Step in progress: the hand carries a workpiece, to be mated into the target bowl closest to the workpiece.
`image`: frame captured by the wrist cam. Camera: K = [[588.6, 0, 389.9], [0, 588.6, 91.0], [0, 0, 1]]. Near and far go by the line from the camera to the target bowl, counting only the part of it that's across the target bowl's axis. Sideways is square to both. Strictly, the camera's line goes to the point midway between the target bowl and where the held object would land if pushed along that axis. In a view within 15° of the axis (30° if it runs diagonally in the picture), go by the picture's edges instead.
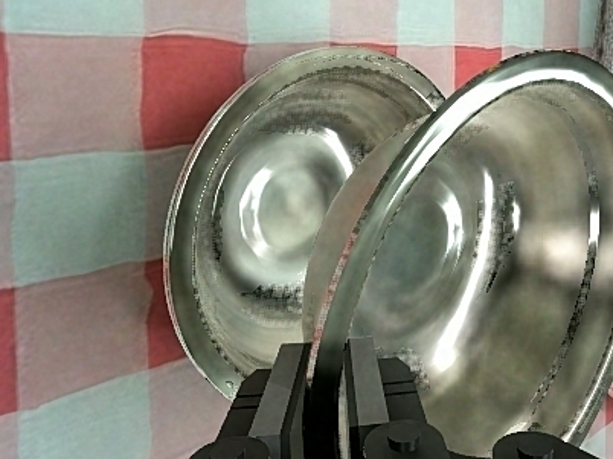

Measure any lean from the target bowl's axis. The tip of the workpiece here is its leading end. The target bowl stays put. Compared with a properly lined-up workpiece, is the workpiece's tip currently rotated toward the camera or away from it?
The tip is rotated 5° toward the camera.

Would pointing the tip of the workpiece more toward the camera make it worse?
Yes

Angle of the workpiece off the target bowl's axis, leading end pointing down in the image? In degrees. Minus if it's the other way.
-6

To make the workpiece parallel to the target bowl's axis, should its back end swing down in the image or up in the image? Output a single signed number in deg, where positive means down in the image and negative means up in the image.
-6

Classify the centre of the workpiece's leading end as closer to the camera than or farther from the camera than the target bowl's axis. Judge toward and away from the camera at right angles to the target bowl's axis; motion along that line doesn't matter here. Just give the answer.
Closer

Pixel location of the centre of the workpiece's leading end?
(409, 252)

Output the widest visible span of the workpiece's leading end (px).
241

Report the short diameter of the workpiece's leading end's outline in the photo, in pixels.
155

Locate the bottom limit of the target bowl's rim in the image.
(293, 402)

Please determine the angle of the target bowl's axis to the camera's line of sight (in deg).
39

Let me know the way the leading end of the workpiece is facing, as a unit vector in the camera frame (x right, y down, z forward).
[-0.66, -0.15, 0.73]

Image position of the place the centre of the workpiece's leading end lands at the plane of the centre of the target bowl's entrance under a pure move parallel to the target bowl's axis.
(336, 227)

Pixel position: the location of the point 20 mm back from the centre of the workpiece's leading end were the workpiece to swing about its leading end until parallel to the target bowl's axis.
(457, 268)

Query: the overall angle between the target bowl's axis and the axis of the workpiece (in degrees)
8
